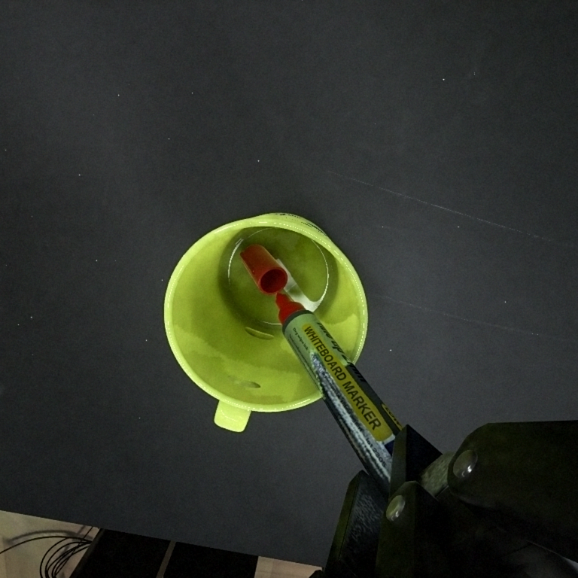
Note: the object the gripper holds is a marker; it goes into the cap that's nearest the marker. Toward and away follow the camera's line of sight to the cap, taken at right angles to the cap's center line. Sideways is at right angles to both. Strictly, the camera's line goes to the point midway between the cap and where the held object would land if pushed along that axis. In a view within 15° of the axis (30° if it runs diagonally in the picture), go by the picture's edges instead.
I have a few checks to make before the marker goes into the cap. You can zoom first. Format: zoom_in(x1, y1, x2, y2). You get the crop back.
zoom_in(220, 220, 320, 320)
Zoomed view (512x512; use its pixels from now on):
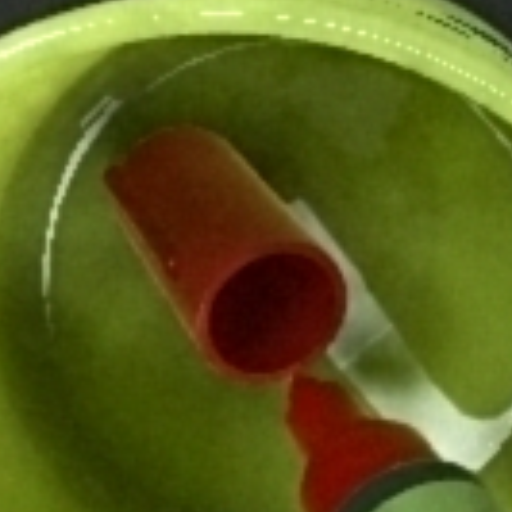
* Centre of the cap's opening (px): (273, 314)
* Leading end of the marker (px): (296, 379)
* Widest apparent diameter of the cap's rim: 137 px
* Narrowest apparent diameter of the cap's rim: 109 px
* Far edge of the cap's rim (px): (306, 357)
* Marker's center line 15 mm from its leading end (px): (353, 461)
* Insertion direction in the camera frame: [-0.40, -0.49, 0.77]
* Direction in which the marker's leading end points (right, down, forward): [-0.40, -0.53, 0.75]
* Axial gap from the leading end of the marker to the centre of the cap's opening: 11 mm
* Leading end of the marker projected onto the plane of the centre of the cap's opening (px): (259, 329)

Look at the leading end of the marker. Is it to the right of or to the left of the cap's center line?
Left

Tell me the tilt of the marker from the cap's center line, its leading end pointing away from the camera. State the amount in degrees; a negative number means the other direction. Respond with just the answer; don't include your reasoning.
-2

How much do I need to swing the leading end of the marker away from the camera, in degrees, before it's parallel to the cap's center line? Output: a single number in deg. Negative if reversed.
2
